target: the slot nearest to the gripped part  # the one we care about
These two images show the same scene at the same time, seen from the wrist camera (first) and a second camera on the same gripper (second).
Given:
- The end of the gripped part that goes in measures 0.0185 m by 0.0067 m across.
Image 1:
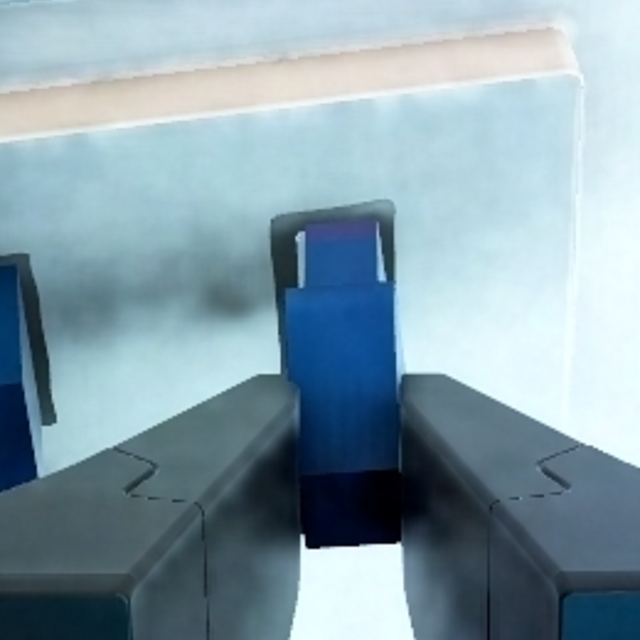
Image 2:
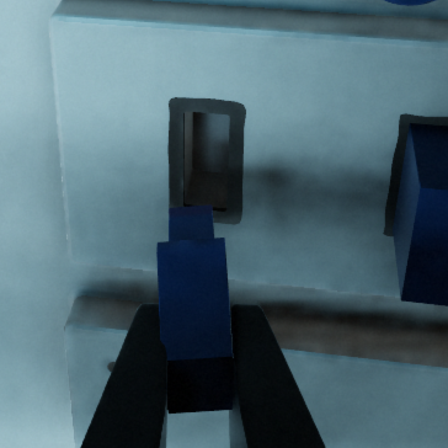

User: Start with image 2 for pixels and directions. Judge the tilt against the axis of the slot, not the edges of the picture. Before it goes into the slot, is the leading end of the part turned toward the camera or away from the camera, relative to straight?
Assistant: away

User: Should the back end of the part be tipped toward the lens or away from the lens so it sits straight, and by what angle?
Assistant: Away from the lens, 3°

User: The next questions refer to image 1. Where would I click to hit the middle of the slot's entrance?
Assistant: [336, 299]

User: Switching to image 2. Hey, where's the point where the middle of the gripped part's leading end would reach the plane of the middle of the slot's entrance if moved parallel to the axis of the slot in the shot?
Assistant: [203, 212]

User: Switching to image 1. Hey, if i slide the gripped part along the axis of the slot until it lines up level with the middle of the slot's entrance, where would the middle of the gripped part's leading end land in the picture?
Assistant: [335, 223]

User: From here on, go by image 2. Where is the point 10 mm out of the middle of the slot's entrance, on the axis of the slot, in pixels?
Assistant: [197, 201]

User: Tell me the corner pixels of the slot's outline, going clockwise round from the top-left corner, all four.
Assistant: [183, 110], [230, 114], [227, 212], [183, 208]

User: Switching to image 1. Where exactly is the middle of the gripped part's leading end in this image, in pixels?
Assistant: [352, 293]

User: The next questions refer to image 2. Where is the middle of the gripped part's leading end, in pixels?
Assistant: [195, 253]

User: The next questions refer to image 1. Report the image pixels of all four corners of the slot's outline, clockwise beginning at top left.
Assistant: [295, 232], [369, 222], [374, 363], [303, 373]

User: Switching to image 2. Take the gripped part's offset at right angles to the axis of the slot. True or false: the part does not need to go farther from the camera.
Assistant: True

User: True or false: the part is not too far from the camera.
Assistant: False

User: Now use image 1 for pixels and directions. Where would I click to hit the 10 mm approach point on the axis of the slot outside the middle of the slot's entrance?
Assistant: [351, 369]

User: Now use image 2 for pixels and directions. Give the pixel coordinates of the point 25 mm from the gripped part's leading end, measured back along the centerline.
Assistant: [199, 380]

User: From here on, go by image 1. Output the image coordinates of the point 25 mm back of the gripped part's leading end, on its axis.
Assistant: [352, 500]

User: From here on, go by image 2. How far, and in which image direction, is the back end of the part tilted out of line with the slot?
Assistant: 9° to the right

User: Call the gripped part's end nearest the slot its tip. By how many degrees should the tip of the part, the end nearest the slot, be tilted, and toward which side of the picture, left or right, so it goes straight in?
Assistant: 9° to the right

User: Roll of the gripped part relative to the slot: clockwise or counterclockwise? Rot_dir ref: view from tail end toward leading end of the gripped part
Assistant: counterclockwise

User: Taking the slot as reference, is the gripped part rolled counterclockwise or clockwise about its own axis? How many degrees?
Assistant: counterclockwise, 5 deg

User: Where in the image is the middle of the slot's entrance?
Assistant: [205, 163]

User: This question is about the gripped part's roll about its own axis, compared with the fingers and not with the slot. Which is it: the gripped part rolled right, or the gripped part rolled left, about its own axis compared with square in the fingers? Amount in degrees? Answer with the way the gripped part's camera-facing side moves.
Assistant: left, 6 deg

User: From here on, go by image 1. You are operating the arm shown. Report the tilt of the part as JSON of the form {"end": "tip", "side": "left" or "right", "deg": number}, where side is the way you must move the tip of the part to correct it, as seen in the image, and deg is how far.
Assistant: {"end": "tip", "side": "left", "deg": 9}
